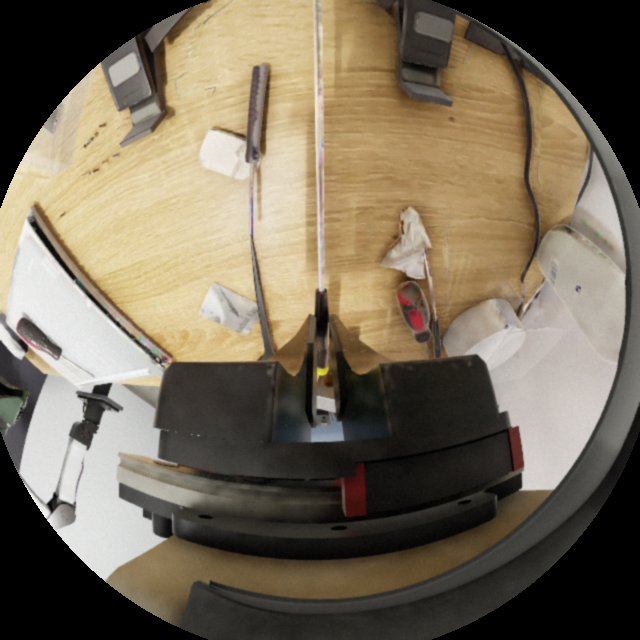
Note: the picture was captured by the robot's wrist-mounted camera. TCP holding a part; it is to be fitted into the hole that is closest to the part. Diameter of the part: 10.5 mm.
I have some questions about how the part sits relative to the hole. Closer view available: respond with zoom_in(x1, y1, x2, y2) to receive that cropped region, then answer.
zoom_in(270, 310, 370, 410)
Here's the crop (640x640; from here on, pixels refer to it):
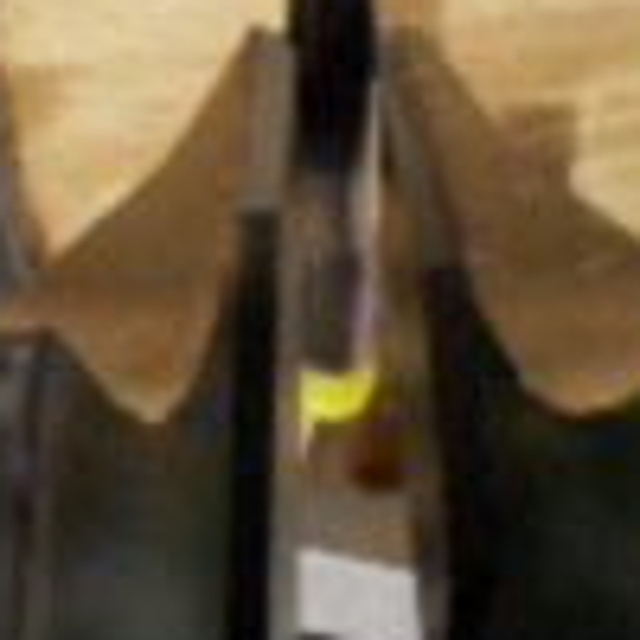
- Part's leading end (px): (333, 389)
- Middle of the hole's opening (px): (382, 451)
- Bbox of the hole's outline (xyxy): [338, 412, 426, 491]
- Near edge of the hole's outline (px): (383, 491)
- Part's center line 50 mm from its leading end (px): (331, 145)
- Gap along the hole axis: 6.2 mm
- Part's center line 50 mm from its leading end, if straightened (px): (323, 148)
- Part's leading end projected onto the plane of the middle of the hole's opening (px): (334, 412)

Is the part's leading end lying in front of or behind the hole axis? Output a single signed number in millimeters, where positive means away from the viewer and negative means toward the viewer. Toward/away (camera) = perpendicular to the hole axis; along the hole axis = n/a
5.9

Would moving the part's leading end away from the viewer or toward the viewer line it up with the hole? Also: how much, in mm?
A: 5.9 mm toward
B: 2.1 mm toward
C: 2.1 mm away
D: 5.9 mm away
A
